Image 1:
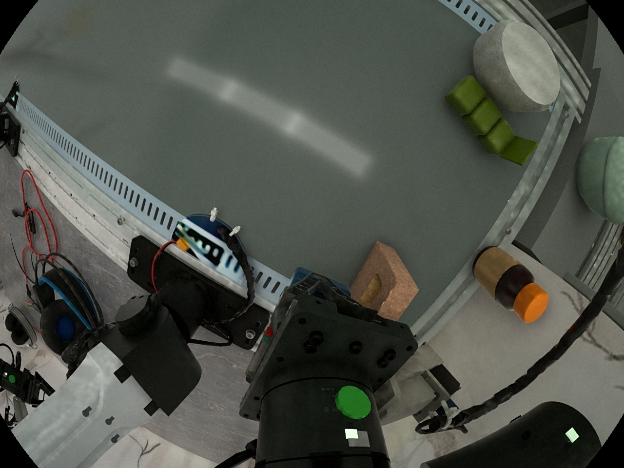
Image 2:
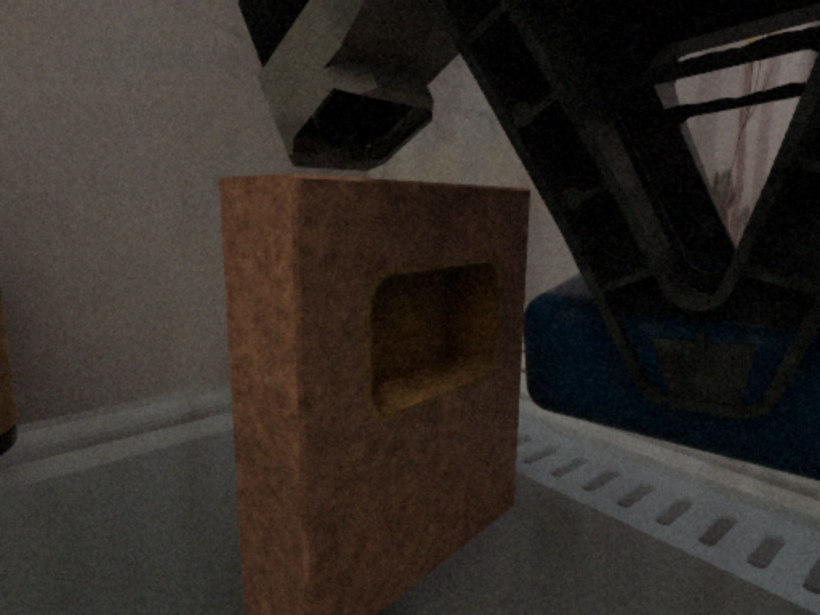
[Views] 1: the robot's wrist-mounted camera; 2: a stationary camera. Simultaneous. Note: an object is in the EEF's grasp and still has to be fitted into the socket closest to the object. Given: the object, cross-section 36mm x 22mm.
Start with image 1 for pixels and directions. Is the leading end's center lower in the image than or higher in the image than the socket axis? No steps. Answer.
Lower
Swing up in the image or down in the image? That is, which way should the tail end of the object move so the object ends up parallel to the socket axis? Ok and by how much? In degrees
Up, 1°
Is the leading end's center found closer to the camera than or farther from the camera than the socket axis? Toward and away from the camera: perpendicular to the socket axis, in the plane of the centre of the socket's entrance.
Farther
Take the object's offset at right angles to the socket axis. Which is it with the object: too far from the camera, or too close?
Too far from the camera, 8.4 mm.
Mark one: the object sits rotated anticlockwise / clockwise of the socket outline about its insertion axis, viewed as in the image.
anticlockwise
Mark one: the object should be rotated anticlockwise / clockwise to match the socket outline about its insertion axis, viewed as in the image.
clockwise
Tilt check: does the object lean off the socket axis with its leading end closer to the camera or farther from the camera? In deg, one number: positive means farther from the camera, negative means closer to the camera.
1
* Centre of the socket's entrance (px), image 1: [368, 296]
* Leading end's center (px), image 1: [342, 306]
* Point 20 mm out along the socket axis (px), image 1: [347, 288]
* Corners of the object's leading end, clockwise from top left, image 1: [349, 286], [353, 295], [335, 327], [333, 316]
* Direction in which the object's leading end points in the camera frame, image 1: [0.92, 0.39, 0.11]
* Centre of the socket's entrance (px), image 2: [443, 332]
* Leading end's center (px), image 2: [560, 325]
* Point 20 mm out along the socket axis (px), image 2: [536, 351]
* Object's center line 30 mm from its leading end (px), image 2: [733, 350]
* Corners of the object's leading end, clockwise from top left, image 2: [514, 304], [594, 259], [595, 342], [521, 403]
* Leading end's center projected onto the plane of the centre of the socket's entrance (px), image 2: [494, 314]
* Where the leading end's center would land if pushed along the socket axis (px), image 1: [358, 312]
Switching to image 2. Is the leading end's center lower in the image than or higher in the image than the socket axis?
Higher
